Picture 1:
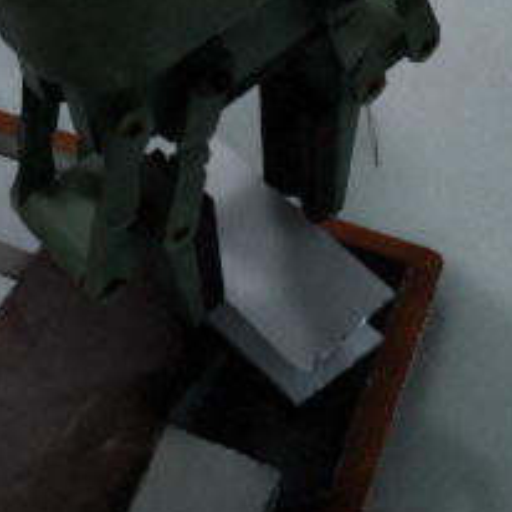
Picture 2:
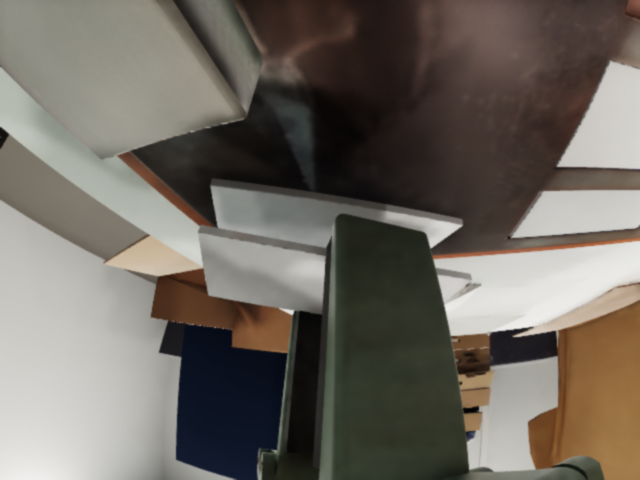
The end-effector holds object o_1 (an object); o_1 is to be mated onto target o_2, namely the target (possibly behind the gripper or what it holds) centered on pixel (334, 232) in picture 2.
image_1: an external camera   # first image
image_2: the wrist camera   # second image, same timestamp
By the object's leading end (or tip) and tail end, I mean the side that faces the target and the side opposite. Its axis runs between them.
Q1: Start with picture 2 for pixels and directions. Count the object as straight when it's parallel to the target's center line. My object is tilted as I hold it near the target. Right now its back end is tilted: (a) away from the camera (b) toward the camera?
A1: b
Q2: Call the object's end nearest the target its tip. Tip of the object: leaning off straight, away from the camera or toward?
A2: Away
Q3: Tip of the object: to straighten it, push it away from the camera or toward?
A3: Toward
